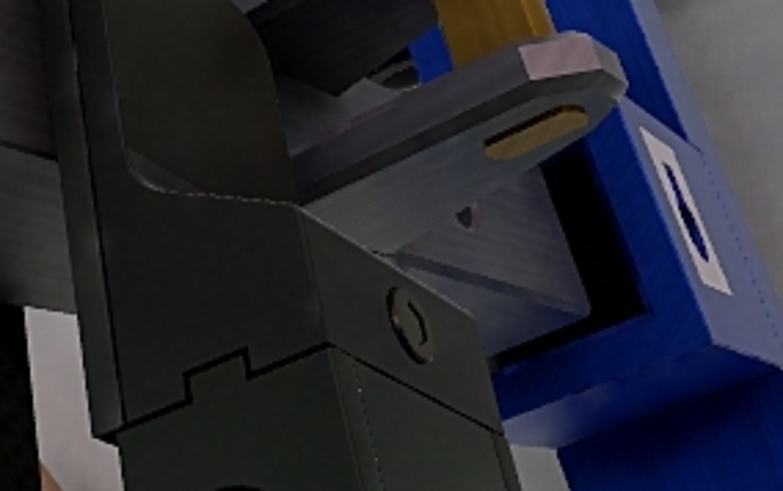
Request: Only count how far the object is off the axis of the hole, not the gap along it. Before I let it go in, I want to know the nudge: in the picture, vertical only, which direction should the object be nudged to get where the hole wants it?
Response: Up
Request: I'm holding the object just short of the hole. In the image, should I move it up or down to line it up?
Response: up
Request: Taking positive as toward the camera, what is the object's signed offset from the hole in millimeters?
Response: -3.0 mm
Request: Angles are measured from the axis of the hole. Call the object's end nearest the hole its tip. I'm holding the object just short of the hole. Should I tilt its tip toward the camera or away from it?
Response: Away from the camera.
